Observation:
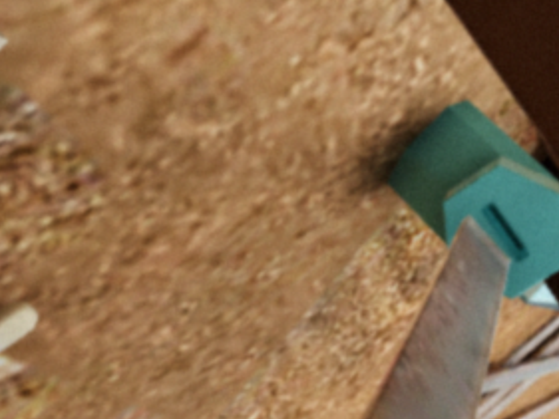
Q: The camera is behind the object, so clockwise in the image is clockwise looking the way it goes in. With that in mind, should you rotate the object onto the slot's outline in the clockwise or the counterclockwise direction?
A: Rotate it in the clockwise direction.
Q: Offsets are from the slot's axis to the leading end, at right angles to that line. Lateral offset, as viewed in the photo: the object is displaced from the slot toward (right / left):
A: Left
